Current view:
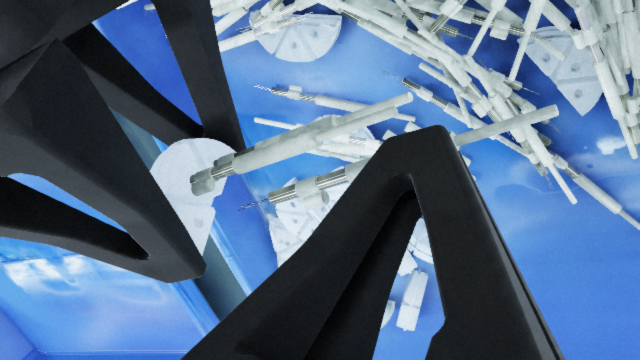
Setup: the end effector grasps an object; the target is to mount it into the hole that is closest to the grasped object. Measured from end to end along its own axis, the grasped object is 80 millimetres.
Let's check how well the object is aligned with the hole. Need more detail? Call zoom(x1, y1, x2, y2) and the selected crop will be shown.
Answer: zoom(140, 70, 370, 300)
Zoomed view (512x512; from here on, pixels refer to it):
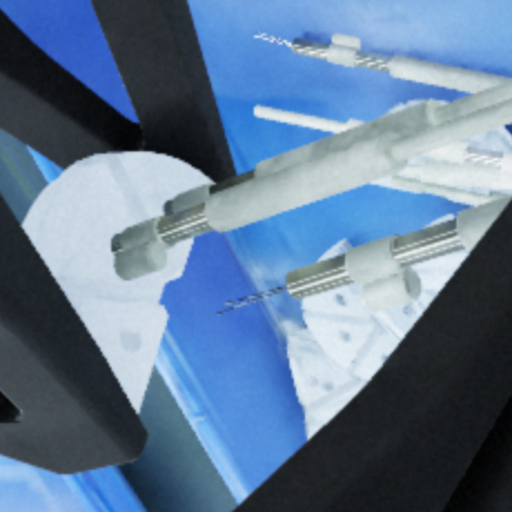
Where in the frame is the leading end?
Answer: (219, 309)
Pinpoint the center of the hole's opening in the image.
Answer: (129, 338)
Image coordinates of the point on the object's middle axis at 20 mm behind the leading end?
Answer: (363, 264)
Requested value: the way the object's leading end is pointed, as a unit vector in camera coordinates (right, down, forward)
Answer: [-0.84, 0.26, 0.47]
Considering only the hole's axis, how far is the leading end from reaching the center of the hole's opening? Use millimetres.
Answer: 16 mm
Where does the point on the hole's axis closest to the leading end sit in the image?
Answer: (228, 309)
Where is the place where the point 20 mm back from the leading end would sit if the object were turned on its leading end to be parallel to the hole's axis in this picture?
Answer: (358, 268)
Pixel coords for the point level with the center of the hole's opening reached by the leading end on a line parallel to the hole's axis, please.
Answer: (119, 338)
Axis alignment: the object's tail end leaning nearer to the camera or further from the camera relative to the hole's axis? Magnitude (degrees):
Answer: 3.8° further
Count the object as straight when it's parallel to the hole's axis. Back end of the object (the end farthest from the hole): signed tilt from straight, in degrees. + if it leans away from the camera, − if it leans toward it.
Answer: 3.8°
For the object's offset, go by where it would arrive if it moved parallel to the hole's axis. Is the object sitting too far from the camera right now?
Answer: No
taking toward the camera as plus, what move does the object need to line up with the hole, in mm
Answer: -2 mm
